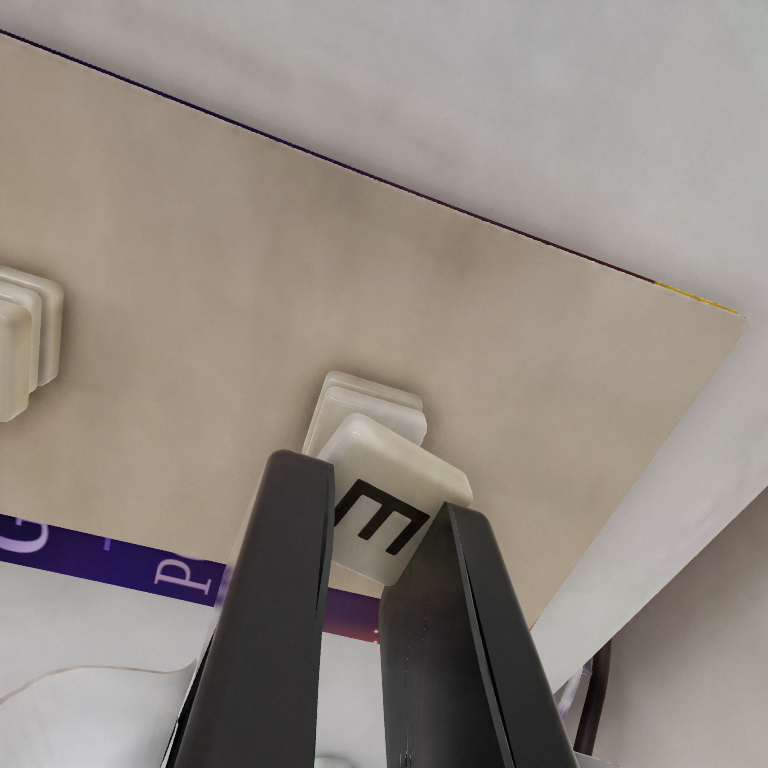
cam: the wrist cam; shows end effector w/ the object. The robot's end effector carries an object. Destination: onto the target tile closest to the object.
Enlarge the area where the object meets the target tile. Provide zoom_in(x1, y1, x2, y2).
zoom_in(170, 190, 620, 640)
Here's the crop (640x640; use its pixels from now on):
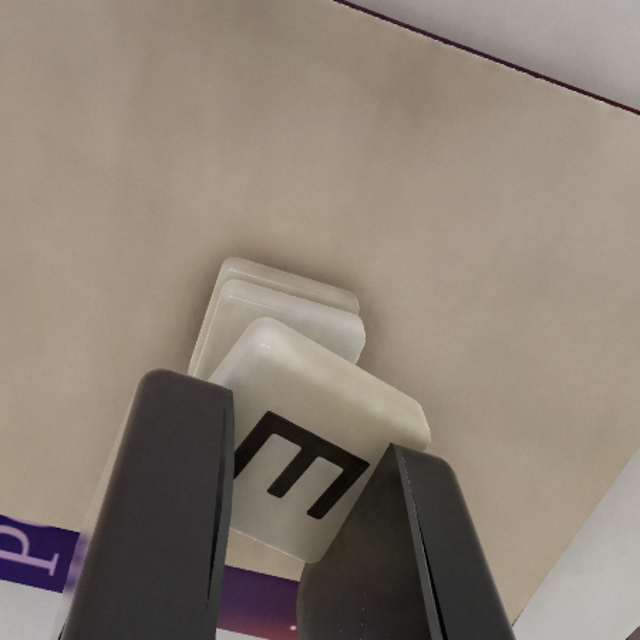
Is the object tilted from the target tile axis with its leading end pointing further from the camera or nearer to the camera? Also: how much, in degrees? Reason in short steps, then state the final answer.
Leading end at (288, 431)
10 mm back along its center line: (293, 508)
If it were straight, that would be at (289, 508)
The difference has a component of 0.2 px further from the camera
At about 9.17 px/mm, that's 0.2 / 9.17 = 0.0 mm
Its tail end leans asin(0.0 / 10) = 0° that way
Answer: 0°
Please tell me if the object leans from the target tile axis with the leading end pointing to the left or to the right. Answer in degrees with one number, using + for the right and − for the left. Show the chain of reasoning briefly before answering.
Leading end at (288, 431)
10 mm back along its center line: (293, 508)
If it were straight, that would be at (289, 508)
The difference has a component of 3.7 px to the right
At about 12.12 px/mm, that's 3.7 / 12.12 = 0.3 mm
Its tail end leans asin(0.3 / 10) = 2° that way, so its leading end points to the left
Answer: -2
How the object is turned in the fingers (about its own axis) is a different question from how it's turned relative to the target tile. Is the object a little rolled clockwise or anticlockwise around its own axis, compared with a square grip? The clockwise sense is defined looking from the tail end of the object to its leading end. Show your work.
Across its leading end, its midline runs from (202, 385) to (367, 472)
Square in the fingers, that would run from (192, 401) to (378, 458)
So it's rolled about 12° clockwise
Answer: clockwise
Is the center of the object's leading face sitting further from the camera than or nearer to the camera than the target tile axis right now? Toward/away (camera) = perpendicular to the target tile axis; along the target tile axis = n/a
nearer
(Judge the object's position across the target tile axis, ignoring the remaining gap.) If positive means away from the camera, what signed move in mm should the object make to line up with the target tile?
+7.7 mm
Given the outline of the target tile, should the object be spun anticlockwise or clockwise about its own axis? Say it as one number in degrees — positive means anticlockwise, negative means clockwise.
16
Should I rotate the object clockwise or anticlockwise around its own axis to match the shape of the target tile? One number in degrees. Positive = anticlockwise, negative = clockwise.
16
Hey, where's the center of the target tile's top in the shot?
(274, 376)
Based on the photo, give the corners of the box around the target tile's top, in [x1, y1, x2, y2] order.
[181, 291, 371, 452]
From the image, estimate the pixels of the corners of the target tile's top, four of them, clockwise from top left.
(222, 291), (371, 335), (319, 452), (181, 416)
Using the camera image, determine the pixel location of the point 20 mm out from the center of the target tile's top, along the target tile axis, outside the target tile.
(271, 487)
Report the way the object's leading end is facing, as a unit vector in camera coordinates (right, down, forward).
[-0.06, -0.43, 0.90]
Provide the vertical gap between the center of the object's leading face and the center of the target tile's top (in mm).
20.7
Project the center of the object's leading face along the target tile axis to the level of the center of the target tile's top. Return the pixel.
(287, 324)
